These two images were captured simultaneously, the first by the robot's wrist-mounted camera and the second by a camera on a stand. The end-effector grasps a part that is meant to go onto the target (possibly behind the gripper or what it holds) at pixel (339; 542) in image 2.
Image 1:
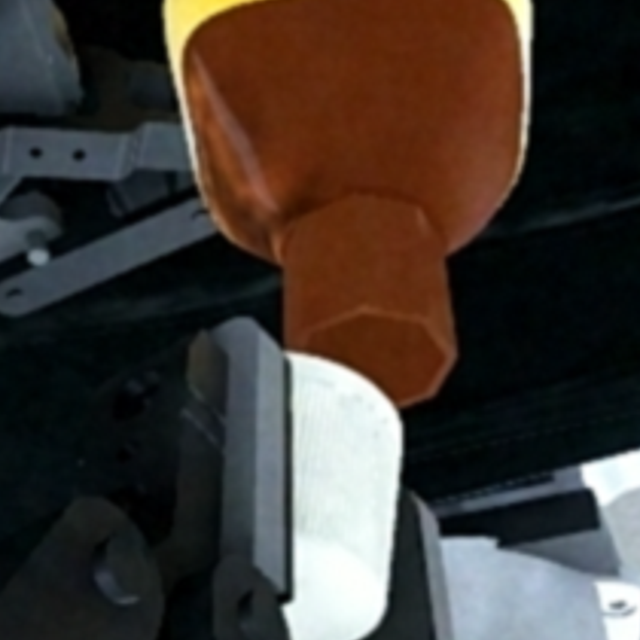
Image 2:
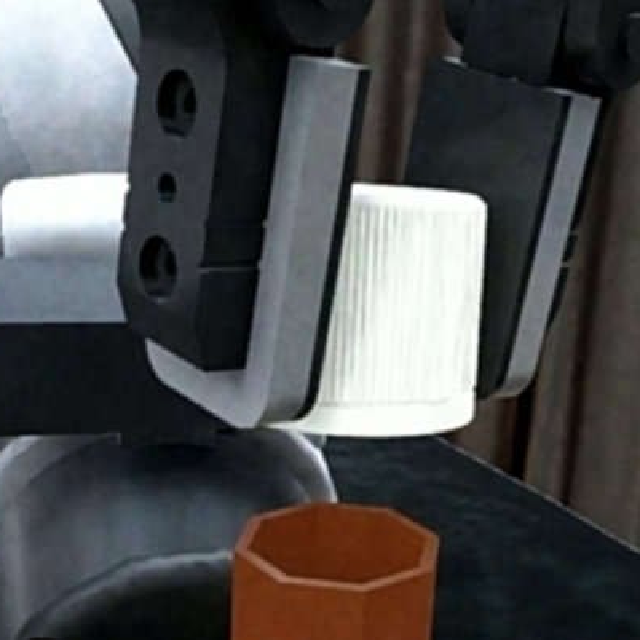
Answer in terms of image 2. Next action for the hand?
Tilt the part's rear end 8° toward the camera, pivoting on its leading end. Shift the part 11.1 mm toward the camera. Then slide it straight on.
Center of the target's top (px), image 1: (369, 363)
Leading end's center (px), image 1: (288, 425)
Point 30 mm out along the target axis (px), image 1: (381, 555)
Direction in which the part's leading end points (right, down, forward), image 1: [0.19, -0.74, 0.64]
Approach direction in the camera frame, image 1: [0.05, -0.76, 0.65]
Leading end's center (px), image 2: (348, 409)
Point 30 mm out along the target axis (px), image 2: (354, 280)
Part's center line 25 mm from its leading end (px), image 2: (358, 191)
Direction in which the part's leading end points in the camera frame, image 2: [-0.07, 0.97, 0.23]
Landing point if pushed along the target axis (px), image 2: (342, 502)
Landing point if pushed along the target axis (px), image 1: (288, 356)
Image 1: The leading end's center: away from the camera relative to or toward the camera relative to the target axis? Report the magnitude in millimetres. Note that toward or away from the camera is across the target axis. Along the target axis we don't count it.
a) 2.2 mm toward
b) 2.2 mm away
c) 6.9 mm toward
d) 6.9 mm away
a
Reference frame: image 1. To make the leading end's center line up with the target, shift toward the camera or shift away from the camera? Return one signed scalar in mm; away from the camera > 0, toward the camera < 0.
2.2
